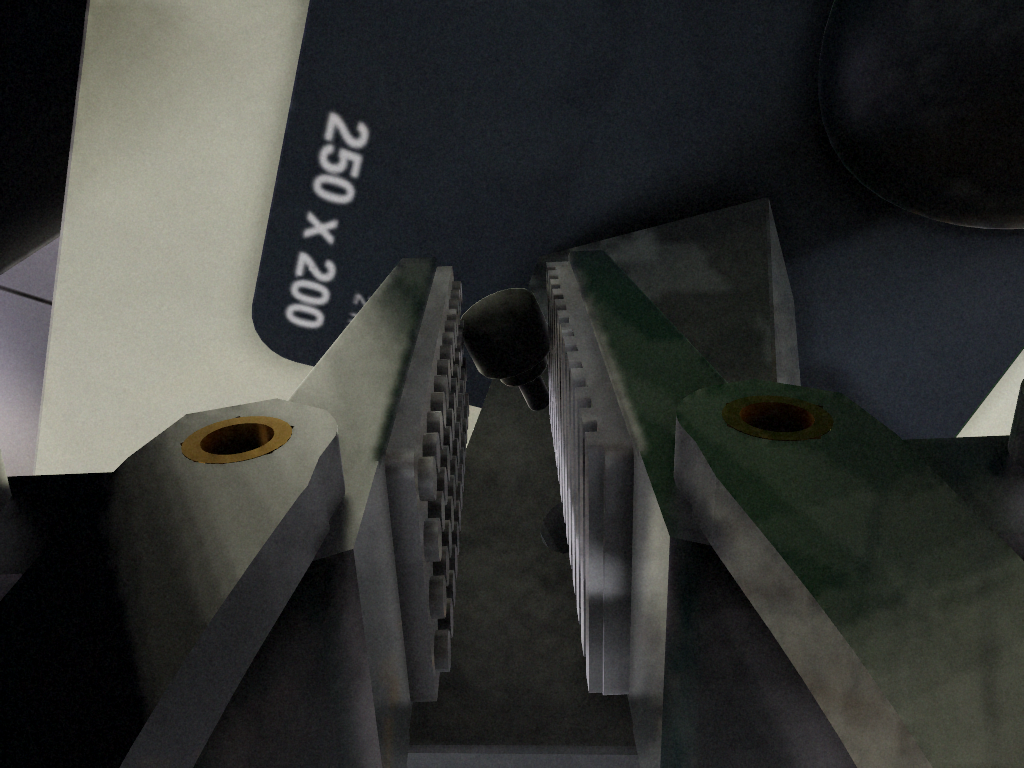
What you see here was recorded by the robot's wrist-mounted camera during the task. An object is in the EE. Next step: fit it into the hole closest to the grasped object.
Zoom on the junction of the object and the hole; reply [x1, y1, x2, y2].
[330, 320, 760, 750]
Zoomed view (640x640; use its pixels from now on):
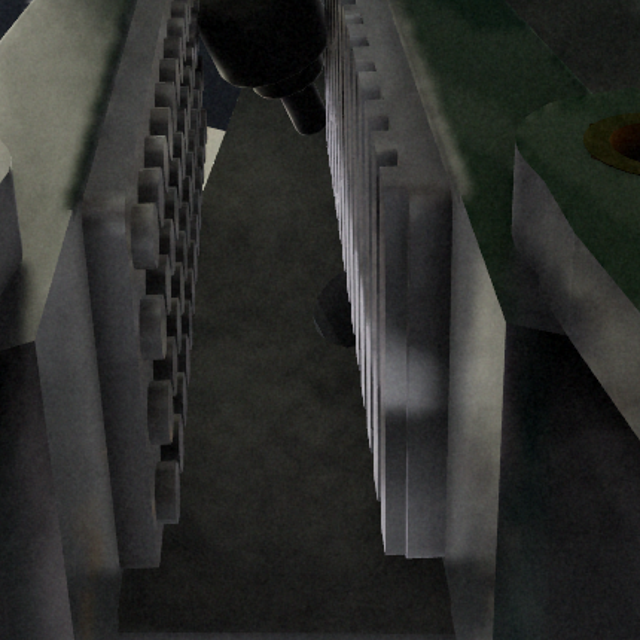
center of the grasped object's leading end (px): (314, 125)
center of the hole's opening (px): (368, 300)
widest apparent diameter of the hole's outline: 118 px
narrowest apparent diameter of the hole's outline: 80 px
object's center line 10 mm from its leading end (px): (272, 41)
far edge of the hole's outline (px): (351, 265)
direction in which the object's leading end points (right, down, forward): [0.39, 0.76, 0.53]
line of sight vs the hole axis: 48.1 degrees
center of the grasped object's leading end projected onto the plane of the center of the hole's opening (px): (384, 271)

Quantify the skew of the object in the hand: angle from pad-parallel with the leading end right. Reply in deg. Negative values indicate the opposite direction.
20.8

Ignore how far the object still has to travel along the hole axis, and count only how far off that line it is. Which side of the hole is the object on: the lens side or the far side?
the far side

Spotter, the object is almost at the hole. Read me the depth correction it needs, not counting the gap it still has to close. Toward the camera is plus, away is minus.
+2.9 mm
